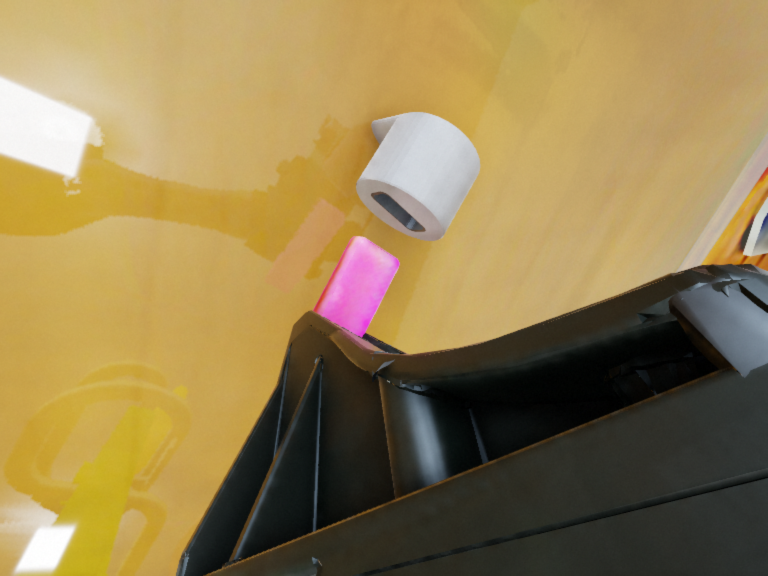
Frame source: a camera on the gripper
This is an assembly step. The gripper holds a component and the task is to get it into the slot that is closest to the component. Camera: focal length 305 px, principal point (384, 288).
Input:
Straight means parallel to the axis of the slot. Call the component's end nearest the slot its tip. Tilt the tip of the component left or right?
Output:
Right

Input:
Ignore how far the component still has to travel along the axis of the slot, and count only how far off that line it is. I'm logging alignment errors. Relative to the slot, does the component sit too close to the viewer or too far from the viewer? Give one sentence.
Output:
It sits too far from the viewer.

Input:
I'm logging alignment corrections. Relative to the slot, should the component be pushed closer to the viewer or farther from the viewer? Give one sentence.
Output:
It should be pushed closer to the viewer.

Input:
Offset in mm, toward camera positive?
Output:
-3 mm

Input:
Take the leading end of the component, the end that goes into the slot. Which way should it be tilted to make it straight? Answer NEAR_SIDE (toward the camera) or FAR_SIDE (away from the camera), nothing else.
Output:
FAR_SIDE
